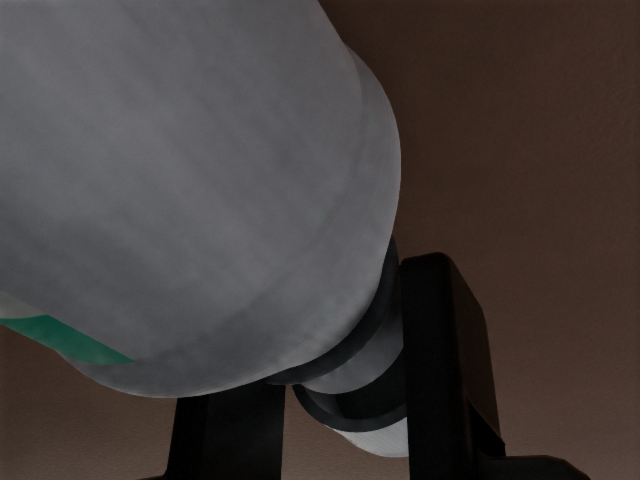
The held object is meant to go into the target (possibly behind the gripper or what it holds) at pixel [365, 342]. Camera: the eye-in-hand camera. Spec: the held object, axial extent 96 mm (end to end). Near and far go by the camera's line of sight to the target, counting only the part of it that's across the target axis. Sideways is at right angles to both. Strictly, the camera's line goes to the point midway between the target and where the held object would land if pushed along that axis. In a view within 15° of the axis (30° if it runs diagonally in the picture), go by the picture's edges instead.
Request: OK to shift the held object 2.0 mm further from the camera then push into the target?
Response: No. That move goes the wrong way. Move the held object 2.0 mm nearer to the camera. Then push it straight in.
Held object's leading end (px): (344, 323)
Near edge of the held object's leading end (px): (392, 367)
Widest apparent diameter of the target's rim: 155 px
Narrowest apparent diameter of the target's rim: 130 px
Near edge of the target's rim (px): (418, 390)
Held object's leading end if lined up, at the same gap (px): (352, 330)
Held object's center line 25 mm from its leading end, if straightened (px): (262, 249)
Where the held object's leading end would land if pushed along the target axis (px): (357, 336)
